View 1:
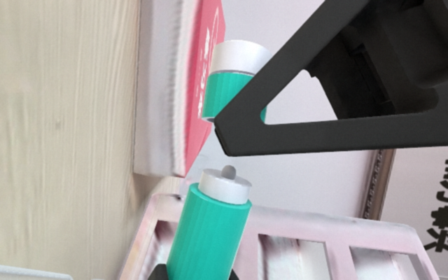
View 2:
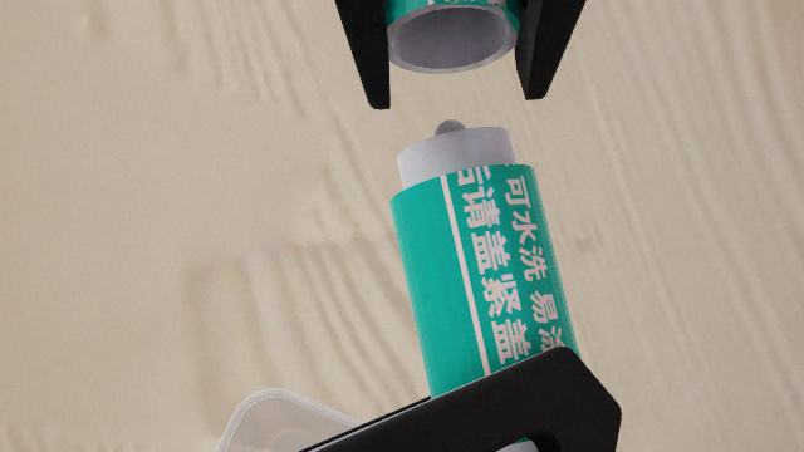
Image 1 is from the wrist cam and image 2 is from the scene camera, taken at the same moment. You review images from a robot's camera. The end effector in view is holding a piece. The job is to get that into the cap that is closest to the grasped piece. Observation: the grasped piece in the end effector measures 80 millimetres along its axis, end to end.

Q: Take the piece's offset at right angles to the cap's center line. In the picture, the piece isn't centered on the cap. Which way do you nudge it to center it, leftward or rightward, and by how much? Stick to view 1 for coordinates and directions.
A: Leftward, 1.6 mm
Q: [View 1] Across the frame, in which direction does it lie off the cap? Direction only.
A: right
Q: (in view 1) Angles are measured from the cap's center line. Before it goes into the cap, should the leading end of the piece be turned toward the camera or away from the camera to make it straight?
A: away
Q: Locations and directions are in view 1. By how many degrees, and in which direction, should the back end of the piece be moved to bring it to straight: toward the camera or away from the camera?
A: 6.9°, toward the camera
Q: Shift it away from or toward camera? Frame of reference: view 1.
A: Away
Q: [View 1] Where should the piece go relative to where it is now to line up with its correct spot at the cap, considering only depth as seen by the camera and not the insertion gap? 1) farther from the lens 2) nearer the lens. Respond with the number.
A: 1
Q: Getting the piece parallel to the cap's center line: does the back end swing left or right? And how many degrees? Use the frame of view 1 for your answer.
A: Right, 9.1 degrees
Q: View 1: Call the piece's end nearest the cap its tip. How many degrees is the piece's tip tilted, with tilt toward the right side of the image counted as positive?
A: 9.1°
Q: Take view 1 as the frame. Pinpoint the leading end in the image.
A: (231, 165)
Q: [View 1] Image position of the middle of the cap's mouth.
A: (232, 123)
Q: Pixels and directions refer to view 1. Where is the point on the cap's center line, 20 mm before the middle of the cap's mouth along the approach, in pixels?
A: (225, 173)
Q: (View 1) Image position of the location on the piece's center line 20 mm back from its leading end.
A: (216, 213)
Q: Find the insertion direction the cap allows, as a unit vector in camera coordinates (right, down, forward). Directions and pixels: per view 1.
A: [0.14, -0.99, 0.06]
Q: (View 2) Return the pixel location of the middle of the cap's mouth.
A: (450, 39)
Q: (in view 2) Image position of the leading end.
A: (447, 120)
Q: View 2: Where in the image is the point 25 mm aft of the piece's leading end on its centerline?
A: (480, 261)
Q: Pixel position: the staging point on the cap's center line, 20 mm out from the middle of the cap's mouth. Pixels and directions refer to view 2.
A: (462, 141)
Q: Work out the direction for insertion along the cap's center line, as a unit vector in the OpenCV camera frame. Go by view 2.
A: [-0.08, -0.93, 0.35]
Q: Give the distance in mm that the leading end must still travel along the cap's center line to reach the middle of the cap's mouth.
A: 16.6 mm
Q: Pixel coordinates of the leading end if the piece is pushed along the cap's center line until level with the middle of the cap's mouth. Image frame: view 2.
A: (438, 35)
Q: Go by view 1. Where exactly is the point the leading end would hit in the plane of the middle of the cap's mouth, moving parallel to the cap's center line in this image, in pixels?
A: (236, 122)
